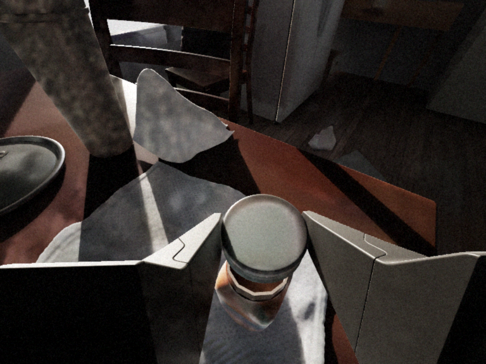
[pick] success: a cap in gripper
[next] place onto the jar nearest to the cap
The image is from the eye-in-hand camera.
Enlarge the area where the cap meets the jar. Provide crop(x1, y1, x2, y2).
crop(170, 170, 330, 330)
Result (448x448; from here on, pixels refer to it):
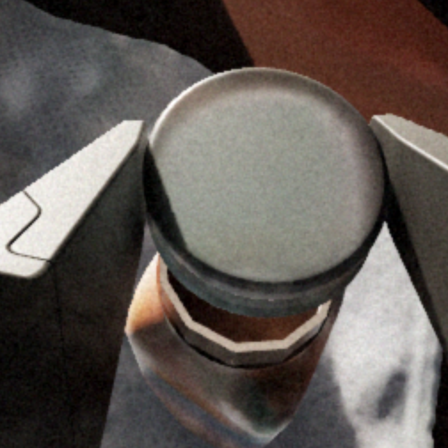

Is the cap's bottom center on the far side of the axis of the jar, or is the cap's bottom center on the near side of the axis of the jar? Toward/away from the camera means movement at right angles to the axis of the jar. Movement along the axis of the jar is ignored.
far side

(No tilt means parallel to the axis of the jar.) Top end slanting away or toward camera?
toward

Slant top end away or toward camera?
away
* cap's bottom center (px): (259,196)
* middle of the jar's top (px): (248,253)
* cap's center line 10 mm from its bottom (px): (264,171)
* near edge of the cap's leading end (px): (235,314)
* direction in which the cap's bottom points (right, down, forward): [-0.01, 0.65, 0.76]
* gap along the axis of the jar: 14.8 mm
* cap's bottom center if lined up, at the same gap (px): (255,219)
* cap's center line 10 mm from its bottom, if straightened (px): (265,168)
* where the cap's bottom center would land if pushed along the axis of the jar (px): (252,231)
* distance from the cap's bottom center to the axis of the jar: 4.6 mm
